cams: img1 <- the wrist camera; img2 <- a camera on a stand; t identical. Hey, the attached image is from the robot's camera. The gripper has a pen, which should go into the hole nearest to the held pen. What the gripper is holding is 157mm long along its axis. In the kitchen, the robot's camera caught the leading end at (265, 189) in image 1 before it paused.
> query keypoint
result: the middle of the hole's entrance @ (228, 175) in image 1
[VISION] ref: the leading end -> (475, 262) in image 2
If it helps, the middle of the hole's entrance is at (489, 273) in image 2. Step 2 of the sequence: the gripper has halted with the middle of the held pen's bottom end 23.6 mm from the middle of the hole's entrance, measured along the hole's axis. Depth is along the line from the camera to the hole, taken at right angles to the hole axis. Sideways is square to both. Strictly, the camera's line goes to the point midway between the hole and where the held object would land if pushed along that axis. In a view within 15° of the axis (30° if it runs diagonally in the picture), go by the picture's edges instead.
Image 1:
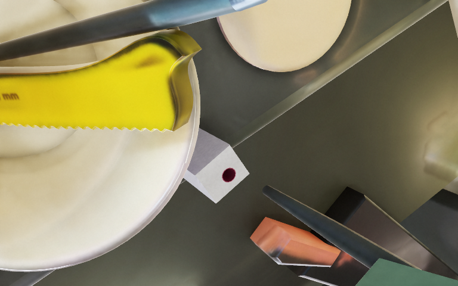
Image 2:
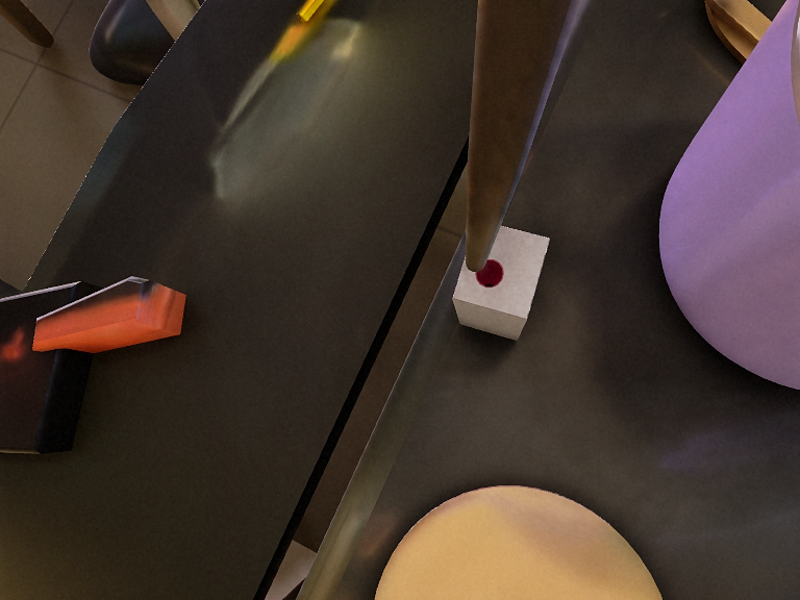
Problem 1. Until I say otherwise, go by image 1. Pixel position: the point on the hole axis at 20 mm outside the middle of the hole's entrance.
(251, 189)
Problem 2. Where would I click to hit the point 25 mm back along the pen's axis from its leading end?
(298, 209)
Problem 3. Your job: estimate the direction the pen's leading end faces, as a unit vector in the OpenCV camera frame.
[-0.40, -0.21, 0.89]
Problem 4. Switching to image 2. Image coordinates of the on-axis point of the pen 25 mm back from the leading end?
(483, 222)
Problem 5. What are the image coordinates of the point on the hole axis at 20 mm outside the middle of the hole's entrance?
(490, 251)
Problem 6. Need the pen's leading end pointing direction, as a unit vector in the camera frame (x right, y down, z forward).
[0.08, 0.18, 0.98]
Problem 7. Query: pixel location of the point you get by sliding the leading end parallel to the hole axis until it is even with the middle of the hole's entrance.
(477, 287)
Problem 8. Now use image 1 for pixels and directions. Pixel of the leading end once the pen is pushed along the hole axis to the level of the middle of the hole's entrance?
(237, 172)
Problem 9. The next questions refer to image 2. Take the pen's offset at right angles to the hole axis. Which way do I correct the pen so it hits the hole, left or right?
right
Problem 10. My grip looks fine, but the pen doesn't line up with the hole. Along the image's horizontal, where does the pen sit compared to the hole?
To the left of it.
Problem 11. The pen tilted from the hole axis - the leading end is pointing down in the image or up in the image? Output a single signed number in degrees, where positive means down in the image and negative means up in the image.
0
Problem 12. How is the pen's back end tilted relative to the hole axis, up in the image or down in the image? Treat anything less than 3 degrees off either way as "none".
none
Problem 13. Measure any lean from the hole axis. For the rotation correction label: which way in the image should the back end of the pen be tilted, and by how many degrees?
Left, 4°
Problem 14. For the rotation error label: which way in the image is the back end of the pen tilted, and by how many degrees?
Right, 4°
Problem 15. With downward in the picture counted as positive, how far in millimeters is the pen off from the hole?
+3.2 mm
